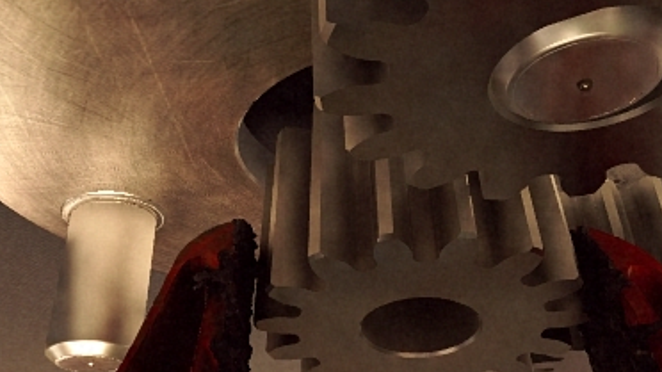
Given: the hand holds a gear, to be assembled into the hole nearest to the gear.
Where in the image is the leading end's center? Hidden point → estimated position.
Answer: x=405, y=173
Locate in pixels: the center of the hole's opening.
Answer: x=399, y=146
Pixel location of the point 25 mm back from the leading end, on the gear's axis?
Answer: x=420, y=328
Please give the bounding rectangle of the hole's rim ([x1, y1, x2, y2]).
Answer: [237, 48, 565, 215]
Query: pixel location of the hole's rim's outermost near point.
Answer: x=388, y=47
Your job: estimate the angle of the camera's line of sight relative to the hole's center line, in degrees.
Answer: 60 degrees
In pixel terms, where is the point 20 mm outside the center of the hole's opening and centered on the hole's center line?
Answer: x=413, y=270
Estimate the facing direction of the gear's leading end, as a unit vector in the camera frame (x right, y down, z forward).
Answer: [0.00, -0.68, 0.74]
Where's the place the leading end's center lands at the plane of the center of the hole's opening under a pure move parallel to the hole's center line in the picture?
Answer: x=403, y=147
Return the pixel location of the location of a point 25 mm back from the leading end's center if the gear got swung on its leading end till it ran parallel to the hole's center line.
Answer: x=424, y=341
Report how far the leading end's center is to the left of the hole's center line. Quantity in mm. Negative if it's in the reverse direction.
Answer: 0
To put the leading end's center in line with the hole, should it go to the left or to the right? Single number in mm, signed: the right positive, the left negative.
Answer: 0
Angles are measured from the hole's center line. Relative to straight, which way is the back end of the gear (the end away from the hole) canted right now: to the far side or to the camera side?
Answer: Camera side
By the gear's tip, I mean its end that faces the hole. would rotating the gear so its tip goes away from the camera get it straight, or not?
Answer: no
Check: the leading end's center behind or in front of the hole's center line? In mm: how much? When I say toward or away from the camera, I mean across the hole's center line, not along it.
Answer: 0 mm
